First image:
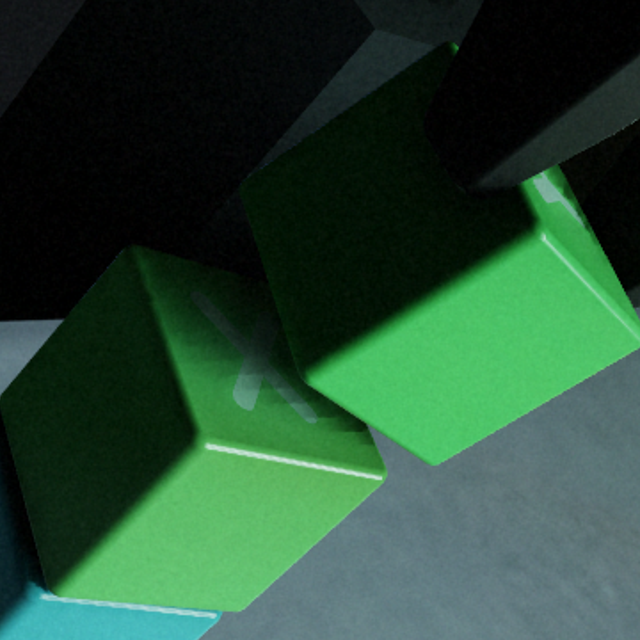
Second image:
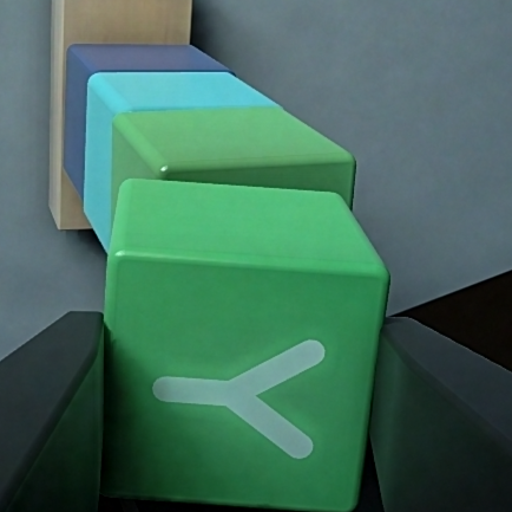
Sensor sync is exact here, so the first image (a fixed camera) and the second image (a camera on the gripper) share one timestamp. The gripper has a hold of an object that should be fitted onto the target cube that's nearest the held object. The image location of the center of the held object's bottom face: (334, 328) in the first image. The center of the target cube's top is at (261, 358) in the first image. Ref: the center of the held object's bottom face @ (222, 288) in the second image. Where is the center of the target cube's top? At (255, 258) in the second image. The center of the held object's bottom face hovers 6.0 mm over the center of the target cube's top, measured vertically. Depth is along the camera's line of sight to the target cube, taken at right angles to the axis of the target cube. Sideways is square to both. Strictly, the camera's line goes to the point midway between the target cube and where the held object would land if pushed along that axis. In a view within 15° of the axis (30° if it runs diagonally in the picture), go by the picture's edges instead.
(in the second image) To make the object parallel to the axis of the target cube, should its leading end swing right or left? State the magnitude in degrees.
9.7 degrees left
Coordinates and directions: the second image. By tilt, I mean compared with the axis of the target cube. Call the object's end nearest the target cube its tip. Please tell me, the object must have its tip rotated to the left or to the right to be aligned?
To the left.
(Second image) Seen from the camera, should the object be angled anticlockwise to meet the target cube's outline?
Yes
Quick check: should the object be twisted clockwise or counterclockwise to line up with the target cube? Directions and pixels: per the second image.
counterclockwise
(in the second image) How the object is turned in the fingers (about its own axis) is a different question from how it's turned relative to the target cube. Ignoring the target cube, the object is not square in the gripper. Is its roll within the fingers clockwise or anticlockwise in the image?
Clockwise
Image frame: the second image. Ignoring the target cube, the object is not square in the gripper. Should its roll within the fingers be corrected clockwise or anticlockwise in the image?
Anticlockwise
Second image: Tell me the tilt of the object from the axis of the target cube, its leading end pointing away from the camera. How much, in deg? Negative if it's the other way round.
12.6
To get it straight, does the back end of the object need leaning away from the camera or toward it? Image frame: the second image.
Away from the camera
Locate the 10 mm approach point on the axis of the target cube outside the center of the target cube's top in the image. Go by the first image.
(316, 301)
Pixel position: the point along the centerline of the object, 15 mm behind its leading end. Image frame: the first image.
(442, 259)
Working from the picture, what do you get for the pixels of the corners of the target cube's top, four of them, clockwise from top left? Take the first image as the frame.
(124, 235), (312, 291), (397, 479), (199, 443)
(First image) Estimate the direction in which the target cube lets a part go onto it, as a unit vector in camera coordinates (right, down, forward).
[-0.61, 0.63, 0.47]
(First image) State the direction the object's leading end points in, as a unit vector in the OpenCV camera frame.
[-0.80, 0.51, 0.31]
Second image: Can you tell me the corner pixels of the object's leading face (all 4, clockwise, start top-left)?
(120, 175), (344, 190), (318, 395), (107, 379)
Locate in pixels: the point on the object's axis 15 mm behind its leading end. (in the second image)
(229, 333)
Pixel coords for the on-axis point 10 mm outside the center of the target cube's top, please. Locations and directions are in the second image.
(282, 287)
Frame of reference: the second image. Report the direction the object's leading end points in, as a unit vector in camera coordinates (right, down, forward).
[0.04, -0.27, 0.96]
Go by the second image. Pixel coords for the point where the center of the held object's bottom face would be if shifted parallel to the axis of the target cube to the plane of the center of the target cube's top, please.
(208, 270)
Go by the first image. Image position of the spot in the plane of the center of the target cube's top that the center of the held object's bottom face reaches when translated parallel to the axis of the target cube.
(302, 361)
